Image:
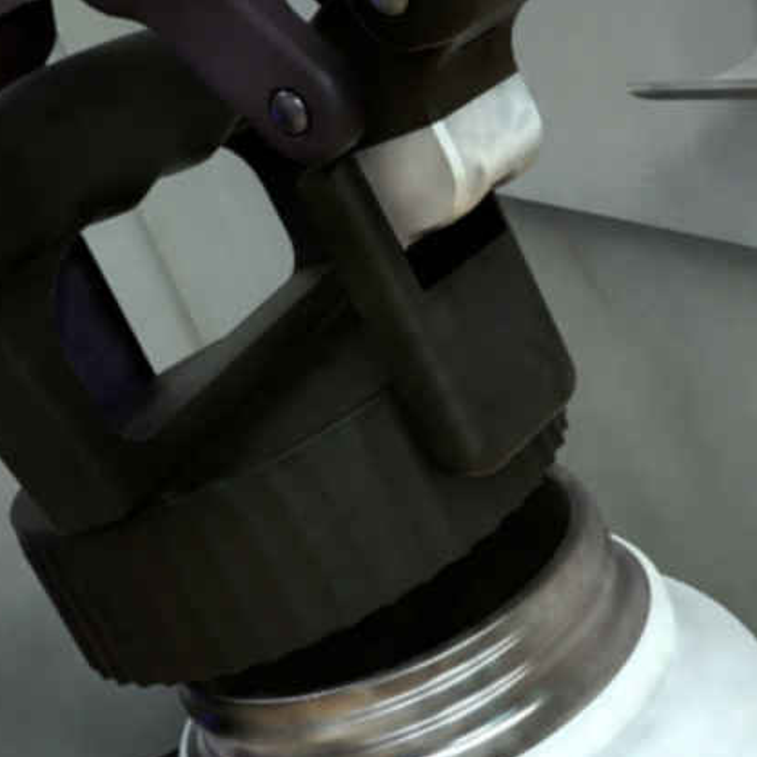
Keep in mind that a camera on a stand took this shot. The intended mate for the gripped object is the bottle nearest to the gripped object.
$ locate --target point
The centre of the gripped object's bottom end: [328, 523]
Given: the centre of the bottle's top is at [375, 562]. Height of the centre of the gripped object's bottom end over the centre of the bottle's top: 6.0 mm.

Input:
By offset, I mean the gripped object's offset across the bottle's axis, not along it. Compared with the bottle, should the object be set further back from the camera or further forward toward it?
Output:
Further forward
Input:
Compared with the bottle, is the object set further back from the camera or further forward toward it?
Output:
Further back
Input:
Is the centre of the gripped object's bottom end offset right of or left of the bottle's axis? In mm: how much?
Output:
left, 3.7 mm
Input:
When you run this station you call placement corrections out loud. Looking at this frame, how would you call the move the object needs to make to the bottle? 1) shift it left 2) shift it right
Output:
2
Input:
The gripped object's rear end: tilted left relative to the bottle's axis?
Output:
yes
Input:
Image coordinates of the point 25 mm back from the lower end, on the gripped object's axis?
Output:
[238, 358]
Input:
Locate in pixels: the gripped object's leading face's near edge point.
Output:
[366, 622]
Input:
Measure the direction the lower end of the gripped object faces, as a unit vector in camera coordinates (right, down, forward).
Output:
[0.42, 0.86, 0.31]
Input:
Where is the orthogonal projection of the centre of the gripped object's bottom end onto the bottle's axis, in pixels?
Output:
[359, 523]
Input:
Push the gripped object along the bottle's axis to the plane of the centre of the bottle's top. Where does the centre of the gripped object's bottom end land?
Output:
[344, 562]
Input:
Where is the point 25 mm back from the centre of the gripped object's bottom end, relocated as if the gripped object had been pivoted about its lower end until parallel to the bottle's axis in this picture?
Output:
[253, 354]
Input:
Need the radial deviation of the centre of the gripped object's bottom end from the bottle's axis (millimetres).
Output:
5.4 mm
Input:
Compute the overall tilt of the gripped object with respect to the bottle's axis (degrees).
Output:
6 degrees
